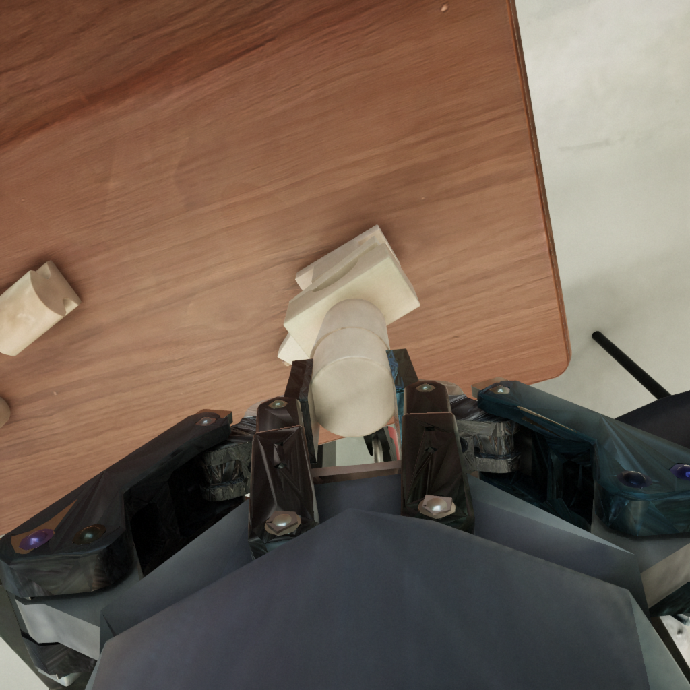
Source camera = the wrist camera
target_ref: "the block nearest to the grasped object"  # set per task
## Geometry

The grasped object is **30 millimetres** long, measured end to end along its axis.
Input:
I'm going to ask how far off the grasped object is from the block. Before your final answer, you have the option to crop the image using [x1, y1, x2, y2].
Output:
[290, 300, 440, 450]
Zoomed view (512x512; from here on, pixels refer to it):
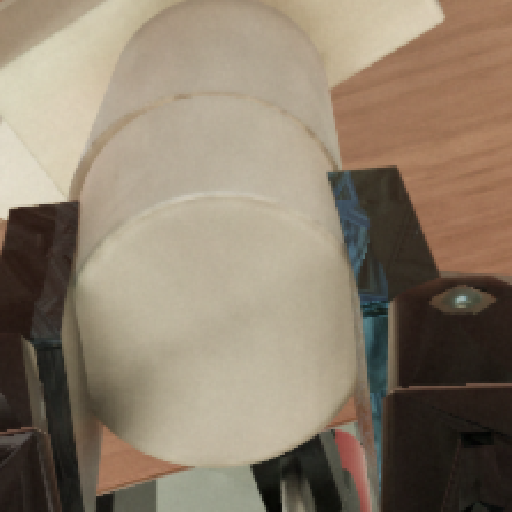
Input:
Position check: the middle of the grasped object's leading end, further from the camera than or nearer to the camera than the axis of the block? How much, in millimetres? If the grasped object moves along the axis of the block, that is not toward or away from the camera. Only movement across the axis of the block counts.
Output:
nearer, 1.8 mm
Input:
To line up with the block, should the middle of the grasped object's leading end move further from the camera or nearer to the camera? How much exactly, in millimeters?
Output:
further, 1.8 mm
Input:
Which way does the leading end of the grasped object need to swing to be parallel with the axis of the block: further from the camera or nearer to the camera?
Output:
nearer
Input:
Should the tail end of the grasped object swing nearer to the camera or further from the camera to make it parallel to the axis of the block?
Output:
further
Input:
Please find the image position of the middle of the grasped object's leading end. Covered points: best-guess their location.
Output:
(209, 219)
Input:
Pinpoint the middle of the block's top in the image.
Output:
(207, 222)
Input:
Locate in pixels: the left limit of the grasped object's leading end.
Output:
(77, 226)
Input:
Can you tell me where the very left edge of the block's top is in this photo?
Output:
(64, 229)
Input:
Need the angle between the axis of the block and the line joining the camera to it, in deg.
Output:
28°
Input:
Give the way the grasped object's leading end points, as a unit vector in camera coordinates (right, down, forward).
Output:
[-0.02, -0.33, 0.94]
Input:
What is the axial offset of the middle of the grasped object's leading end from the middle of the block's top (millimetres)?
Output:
2.6 mm
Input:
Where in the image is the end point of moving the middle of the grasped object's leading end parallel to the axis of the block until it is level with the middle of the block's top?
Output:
(209, 208)
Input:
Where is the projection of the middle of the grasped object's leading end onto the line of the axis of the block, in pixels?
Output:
(207, 233)
